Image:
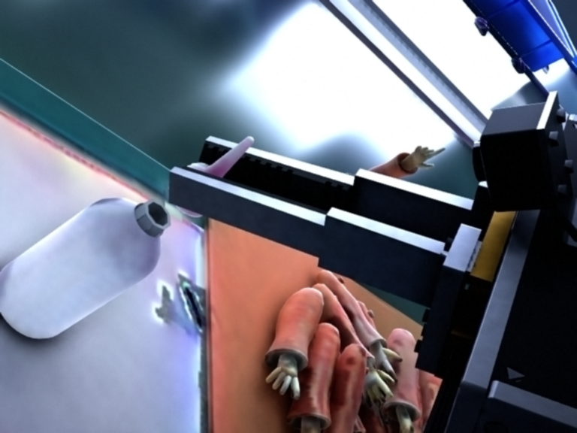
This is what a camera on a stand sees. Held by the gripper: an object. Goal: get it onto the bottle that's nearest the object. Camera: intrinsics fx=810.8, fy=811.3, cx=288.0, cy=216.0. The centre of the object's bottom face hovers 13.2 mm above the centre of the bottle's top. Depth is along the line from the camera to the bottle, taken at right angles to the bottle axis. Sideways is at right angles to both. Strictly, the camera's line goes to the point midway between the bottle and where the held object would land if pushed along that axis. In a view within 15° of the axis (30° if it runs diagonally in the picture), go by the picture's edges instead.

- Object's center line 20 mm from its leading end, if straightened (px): (227, 170)
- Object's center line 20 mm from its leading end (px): (222, 165)
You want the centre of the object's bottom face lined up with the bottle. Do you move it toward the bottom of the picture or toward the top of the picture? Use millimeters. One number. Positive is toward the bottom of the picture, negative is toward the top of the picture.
-1.4
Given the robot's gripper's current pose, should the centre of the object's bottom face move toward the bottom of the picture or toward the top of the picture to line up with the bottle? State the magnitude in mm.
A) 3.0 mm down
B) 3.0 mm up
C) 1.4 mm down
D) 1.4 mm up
D
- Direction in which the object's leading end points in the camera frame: [-0.67, 0.55, 0.50]
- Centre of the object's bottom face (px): (187, 198)
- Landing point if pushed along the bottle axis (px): (161, 216)
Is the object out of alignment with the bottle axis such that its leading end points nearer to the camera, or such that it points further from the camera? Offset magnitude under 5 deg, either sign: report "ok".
ok
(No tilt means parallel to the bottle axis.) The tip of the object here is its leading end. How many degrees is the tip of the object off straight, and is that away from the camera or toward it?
1.8°, away from the camera
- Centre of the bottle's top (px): (158, 214)
